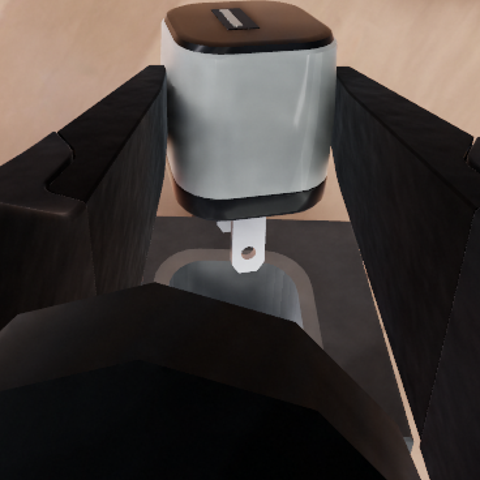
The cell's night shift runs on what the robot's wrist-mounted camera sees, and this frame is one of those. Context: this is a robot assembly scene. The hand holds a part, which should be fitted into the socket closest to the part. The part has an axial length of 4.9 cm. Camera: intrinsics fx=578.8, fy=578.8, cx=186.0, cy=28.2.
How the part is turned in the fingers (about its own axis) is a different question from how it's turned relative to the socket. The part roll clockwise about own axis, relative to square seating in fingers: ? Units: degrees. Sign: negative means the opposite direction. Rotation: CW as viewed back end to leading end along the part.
-13
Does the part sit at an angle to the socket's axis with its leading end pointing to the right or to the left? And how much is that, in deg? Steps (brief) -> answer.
Leading end at [238, 248]
30 mm back along its center line: [242, 114]
If it were straight, that would be at [244, 128]
The difference has a component of 2.8 px to the left
At about 5.4 px/mm, that's 2.8 / 5.4 = 0.5 mm
Its back end leans asin(0.5 / 30) = 1° that way, so its leading end points to the right
So: Right, 1 degree
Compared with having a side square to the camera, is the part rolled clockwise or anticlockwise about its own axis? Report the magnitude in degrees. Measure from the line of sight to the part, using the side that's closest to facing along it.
Anticlockwise, 16 degrees
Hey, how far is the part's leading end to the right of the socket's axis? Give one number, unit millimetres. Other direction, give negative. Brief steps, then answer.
Leading end at [238, 248], socket at [233, 317]
Gap along the axis ≈ 28.4 mm
Pushed straight in, it lands at [234, 339]
Its miss has a component of 1.7 px to the right
Scale that way ≈ 4.35 px/mm
Offset = 1.7 / 4.35 = 0.4 mm
So: 0.4
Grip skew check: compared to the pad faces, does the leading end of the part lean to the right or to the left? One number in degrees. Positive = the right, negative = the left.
0
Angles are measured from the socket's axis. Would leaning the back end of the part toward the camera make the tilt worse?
No
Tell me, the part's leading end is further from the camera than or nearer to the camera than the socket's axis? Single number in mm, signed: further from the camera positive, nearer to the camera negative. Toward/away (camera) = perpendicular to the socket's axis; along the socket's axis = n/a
-5.5
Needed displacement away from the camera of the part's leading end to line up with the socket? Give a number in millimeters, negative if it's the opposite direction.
5.5
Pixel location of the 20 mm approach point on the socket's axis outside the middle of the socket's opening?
[236, 256]
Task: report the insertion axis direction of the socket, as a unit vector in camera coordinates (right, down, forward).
[0.00, 0.90, 0.45]
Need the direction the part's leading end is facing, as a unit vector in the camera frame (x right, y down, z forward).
[0.00, 0.96, 0.29]
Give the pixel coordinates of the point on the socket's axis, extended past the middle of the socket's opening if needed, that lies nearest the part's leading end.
[237, 227]
